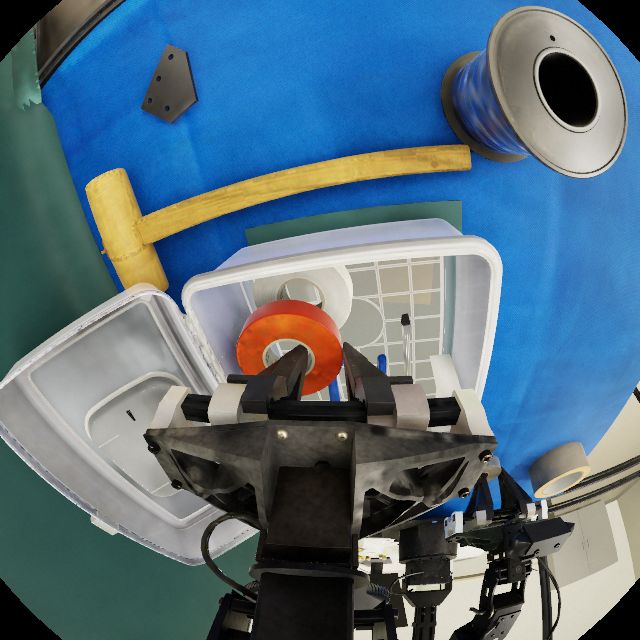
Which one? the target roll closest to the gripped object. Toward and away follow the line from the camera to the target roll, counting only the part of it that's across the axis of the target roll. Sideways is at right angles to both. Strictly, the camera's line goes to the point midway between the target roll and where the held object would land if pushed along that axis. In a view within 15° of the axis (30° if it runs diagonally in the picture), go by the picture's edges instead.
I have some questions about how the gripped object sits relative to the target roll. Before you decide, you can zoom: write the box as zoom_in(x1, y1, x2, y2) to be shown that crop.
zoom_in(200, 180, 440, 420)
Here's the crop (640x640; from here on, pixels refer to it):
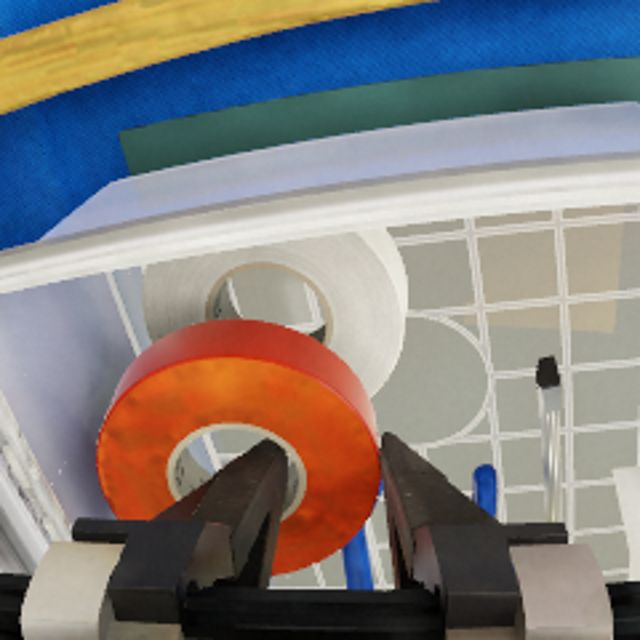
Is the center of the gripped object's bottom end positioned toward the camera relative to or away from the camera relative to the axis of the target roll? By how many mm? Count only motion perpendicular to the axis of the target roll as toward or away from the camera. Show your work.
Leading end at (242, 437), target roll at (268, 321)
Gap along the axis ≈ 17.7 mm
Pushed straight on, it lands at (256, 399)
Its miss has a component of 77.2 px away from the camera
Scale that way ≈ 2.89 px/mm
Offset = 77.2 / 2.89 = 26.7 mm
Answer: Away, 26.7 mm
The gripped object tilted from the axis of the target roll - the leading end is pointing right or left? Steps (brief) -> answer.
Leading end at (242, 437)
10 mm back along its center line: (239, 459)
If it were straight, that would be at (233, 460)
The difference has a component of 5.0 px right
At about 3.8 px/mm, that's 5.0 / 3.8 = 1.3 mm
Its rear end leans asin(1.3 / 10) = 7° that way, so its leading end points left
Answer: Left
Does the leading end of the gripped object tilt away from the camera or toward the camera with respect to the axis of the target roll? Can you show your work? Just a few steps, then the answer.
Leading end at (242, 437)
10 mm back along its center line: (239, 459)
If it were straight, that would be at (233, 460)
The difference has a component of 2.7 px toward the camera
At about 2.76 px/mm, that's 2.7 / 2.76 = 1.0 mm
Its rear end leans asin(1.0 / 10) = 6° that way, so its leading end points away from the camera
Answer: Away
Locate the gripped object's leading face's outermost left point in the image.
(113, 396)
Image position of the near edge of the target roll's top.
(315, 203)
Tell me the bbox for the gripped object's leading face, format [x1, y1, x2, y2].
[110, 318, 376, 533]
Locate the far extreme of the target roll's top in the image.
(230, 418)
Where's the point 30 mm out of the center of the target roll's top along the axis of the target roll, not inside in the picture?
(241, 383)
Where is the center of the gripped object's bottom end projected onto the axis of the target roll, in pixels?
(253, 355)
